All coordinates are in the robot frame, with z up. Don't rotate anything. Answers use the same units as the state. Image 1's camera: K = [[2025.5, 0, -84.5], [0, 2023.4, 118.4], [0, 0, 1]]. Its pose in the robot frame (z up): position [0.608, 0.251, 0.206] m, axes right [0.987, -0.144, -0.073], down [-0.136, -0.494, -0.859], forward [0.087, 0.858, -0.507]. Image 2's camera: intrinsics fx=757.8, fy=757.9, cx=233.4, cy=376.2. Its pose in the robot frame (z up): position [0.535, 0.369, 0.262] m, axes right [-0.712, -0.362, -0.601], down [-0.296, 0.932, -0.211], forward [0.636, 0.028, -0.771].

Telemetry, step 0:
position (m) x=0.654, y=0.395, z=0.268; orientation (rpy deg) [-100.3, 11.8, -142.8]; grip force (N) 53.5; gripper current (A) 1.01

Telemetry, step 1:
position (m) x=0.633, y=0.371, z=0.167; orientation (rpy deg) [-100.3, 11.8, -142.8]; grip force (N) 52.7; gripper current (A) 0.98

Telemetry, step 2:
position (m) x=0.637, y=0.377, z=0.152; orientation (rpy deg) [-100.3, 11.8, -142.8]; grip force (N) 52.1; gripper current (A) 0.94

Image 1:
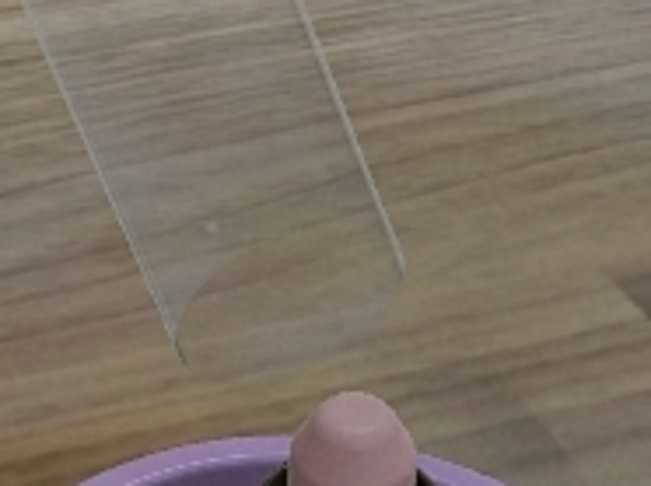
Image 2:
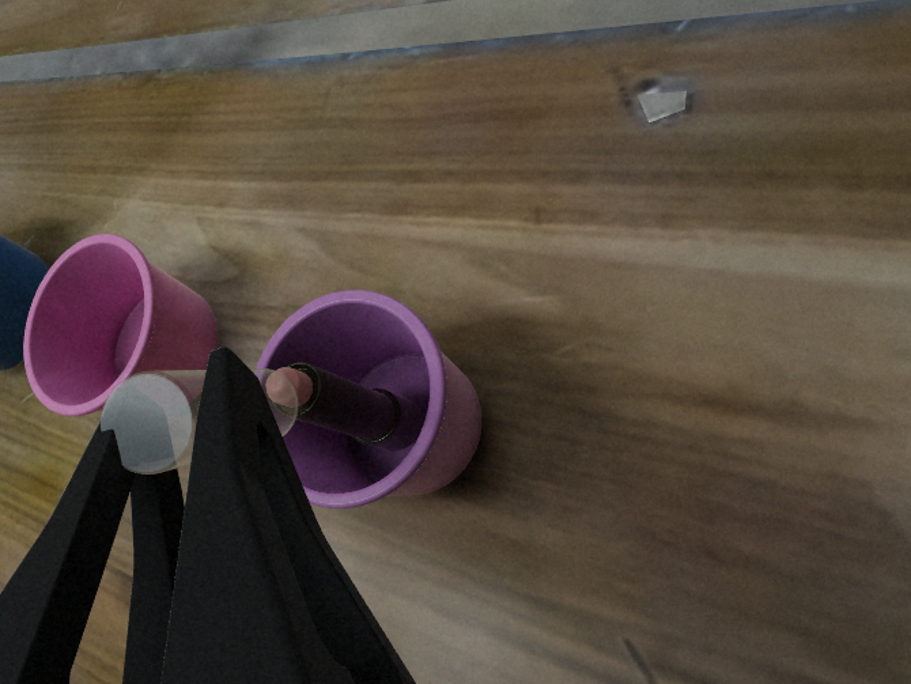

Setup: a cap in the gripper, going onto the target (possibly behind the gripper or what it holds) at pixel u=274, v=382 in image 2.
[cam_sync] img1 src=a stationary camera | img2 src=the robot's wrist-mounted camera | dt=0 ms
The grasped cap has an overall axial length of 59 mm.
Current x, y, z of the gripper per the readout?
x=0.637, y=0.377, z=0.152
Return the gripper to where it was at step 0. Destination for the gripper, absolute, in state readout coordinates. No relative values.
x=0.654, y=0.395, z=0.268
